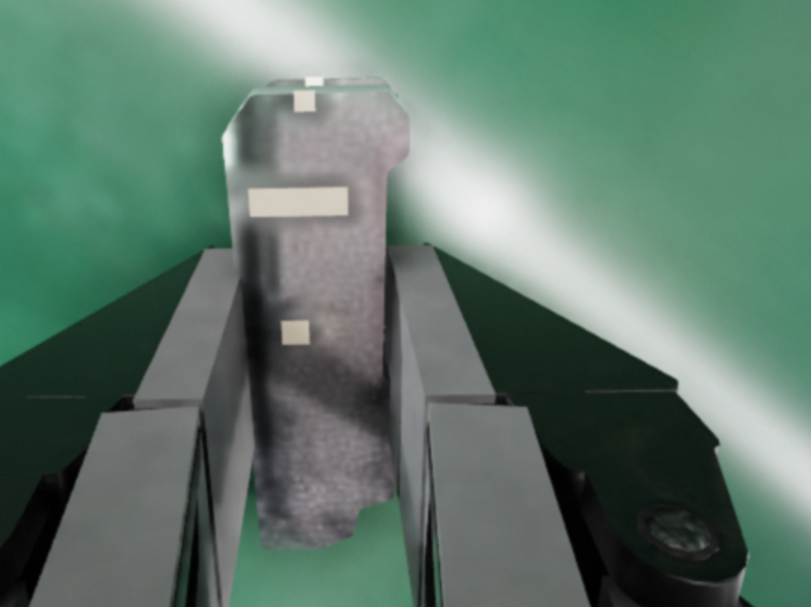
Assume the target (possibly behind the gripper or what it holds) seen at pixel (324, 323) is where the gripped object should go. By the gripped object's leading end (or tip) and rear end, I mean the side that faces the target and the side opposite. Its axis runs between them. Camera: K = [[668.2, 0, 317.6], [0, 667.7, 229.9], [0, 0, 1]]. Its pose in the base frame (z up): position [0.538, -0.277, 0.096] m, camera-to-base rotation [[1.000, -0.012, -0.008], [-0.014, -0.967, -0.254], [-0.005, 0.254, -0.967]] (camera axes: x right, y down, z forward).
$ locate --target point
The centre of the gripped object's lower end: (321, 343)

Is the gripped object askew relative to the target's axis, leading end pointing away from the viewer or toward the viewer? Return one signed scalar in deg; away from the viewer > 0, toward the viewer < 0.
-10
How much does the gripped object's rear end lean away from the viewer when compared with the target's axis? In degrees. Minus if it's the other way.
10
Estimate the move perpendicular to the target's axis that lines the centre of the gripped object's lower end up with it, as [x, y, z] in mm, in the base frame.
[0.4, -0.1, 0.0]
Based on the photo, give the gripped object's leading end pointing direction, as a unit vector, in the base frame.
[0.01, 0.17, -0.99]
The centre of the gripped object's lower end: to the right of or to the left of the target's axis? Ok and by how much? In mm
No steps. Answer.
0.4 mm left
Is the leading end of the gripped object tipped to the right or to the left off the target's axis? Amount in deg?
0°
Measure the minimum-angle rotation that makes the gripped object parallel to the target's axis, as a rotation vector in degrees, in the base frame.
[-10, 1, 0]
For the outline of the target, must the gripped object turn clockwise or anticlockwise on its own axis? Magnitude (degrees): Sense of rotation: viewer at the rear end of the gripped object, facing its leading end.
0°
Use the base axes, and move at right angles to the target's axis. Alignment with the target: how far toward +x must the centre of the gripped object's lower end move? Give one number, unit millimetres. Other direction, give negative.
0.4
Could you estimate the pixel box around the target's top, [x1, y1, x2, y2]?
[245, 76, 400, 528]
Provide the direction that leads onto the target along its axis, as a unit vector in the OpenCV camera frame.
[0.01, -0.25, 0.97]
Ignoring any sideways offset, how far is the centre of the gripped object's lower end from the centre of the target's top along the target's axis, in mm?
7.2 mm
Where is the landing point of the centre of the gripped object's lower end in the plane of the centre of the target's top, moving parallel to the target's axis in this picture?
(321, 322)
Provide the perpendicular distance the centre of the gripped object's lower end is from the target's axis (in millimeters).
0.4
